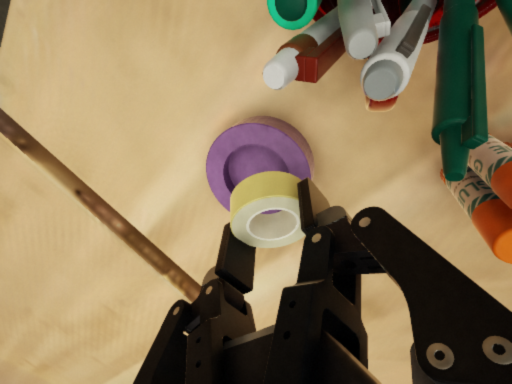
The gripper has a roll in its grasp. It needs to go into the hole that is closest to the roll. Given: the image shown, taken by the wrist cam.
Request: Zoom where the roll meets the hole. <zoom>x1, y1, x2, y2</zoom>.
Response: <zoom>170, 60, 420, 310</zoom>
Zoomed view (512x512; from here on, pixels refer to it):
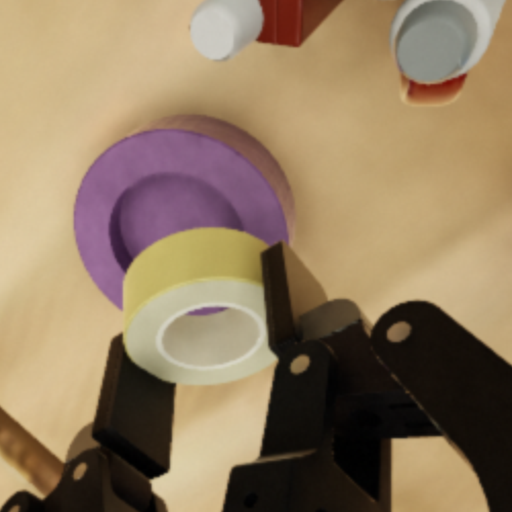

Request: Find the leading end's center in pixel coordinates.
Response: x=203, y=286

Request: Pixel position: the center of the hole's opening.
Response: x=175, y=241

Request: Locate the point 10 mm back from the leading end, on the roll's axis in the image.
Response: x=207, y=313

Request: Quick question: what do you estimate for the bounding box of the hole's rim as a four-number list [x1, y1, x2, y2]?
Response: [109, 172, 245, 303]

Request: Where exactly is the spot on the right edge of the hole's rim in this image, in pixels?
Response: x=246, y=249

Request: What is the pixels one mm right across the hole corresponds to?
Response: 2.7

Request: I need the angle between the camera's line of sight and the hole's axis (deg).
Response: 29

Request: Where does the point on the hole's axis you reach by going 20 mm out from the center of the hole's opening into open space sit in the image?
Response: x=158, y=265

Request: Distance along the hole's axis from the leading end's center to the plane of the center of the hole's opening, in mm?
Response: 41.8 mm

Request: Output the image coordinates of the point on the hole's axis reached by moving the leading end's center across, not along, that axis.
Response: x=135, y=297

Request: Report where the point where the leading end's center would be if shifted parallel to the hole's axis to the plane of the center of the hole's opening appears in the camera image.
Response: x=233, y=229

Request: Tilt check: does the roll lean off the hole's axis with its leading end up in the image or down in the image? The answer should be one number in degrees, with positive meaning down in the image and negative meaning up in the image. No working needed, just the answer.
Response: -19

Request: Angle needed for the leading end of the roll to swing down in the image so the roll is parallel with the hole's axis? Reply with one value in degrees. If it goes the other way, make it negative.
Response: 19

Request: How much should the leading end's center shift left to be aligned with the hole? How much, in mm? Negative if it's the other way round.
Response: 20.5

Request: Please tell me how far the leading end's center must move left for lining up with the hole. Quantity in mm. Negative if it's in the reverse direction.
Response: 20.5

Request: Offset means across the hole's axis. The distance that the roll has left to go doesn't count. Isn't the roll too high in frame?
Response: Yes

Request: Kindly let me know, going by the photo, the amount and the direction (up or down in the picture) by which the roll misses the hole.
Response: Up, 6.9 mm

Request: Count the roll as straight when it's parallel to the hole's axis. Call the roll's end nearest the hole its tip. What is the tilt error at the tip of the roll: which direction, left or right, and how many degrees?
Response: Left, 20°

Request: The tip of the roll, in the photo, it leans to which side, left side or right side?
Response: left
